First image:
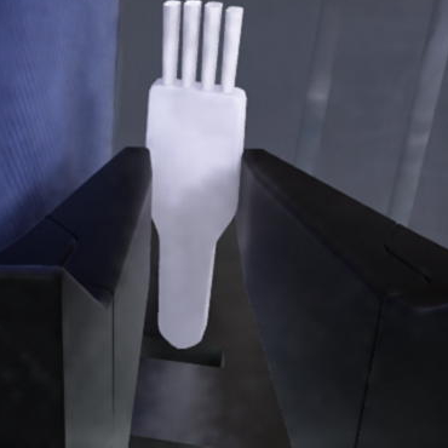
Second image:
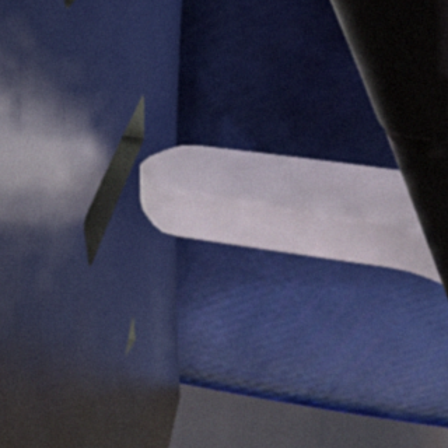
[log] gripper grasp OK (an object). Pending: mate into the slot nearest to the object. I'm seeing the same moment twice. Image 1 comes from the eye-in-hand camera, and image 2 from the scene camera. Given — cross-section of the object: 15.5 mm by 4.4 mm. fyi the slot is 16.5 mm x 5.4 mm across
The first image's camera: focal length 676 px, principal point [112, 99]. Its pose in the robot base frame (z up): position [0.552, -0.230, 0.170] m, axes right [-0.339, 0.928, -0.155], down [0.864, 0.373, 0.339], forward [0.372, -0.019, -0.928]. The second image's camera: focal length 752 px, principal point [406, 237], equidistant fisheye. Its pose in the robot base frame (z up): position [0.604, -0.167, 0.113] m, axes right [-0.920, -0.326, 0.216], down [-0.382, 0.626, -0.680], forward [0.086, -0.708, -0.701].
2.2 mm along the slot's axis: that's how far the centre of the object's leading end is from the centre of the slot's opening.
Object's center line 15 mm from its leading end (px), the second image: [319, 206]
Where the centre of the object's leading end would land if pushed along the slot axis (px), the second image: [115, 178]
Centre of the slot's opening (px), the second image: [117, 175]
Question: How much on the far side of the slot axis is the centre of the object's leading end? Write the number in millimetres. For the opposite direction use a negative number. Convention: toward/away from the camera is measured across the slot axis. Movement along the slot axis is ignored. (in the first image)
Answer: -0.1
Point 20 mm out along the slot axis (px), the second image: [352, 215]
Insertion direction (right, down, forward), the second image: [-0.98, -0.17, -0.14]
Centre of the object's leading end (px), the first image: [181, 342]
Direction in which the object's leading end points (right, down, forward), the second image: [-0.98, -0.13, -0.13]
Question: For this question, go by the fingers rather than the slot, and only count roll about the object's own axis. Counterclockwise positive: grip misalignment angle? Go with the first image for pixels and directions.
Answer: -19°
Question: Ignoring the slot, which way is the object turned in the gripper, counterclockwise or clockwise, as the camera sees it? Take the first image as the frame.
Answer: It's turned clockwise in the gripper.
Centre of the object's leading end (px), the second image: [140, 183]
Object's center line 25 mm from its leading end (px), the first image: [189, 223]
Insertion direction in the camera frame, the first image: [-0.03, 0.94, 0.35]
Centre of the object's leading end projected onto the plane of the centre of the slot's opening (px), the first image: [180, 352]
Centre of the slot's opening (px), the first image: [177, 351]
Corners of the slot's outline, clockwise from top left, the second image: [143, 92], [144, 139], [89, 270], [83, 222]
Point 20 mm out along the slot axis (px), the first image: [185, 257]
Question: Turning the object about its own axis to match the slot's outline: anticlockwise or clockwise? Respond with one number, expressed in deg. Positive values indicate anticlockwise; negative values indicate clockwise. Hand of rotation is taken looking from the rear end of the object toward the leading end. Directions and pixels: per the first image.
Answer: 11
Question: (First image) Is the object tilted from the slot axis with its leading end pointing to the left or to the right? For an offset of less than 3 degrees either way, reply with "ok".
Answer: ok
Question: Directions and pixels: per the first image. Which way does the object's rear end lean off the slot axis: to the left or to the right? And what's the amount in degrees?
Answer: Left, 1 degree
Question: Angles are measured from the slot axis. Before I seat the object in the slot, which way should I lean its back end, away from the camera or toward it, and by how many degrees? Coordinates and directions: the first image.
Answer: Away from the camera, by 2 degrees.
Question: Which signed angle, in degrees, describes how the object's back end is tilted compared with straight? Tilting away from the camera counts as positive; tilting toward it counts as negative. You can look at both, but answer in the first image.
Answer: -2°
